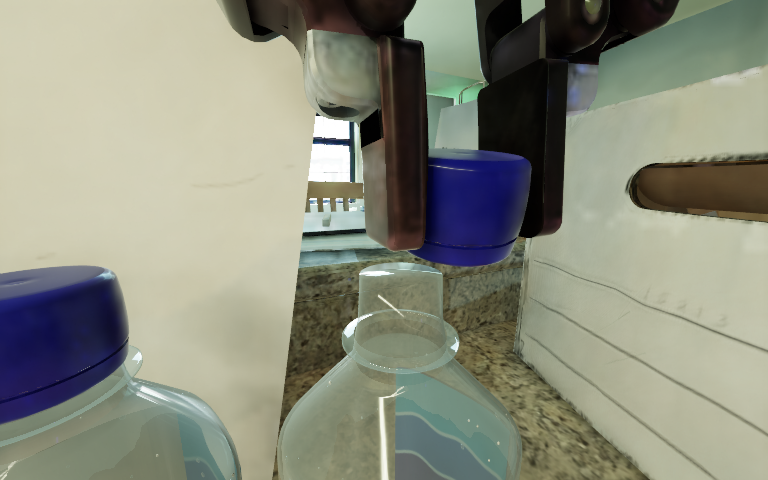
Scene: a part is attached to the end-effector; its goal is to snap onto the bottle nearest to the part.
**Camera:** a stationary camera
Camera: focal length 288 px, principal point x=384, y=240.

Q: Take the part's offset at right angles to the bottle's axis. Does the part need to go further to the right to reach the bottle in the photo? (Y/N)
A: N
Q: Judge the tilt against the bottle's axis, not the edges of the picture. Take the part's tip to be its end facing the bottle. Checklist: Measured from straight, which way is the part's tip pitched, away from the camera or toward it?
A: The tip is pitched 11° away from the camera.
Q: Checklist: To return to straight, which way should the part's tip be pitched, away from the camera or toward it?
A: The tip should be pitched 11° toward the camera.
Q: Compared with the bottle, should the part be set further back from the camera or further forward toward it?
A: Further back
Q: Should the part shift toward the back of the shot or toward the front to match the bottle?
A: Toward the back
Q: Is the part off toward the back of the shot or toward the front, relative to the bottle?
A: Toward the front
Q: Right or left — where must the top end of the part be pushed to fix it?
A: It must be pushed to the left.
